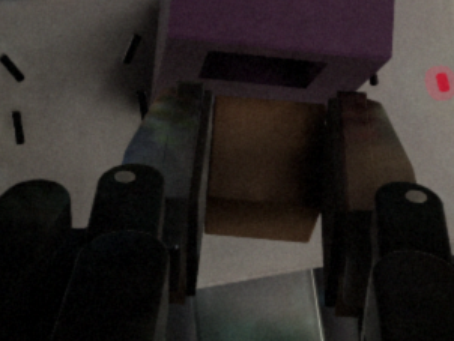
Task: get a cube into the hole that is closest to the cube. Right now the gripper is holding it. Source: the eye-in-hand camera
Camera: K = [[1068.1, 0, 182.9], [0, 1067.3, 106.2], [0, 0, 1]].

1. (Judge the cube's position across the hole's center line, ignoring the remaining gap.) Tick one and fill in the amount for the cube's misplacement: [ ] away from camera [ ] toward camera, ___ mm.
Away from camera, 3.6 mm

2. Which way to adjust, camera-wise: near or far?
Near.

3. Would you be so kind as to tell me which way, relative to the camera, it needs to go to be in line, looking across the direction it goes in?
Toward the camera

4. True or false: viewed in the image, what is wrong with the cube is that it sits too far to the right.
True

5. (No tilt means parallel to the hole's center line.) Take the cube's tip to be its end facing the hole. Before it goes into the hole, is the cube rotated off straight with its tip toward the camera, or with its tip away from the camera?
It's rotated with its tip away from the camera.

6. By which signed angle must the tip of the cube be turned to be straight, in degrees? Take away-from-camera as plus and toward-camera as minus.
-13°

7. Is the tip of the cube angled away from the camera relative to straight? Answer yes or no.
yes

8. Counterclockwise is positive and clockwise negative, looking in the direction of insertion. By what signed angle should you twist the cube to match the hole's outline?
-5°

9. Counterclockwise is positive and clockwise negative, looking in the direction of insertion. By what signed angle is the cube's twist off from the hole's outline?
+5°
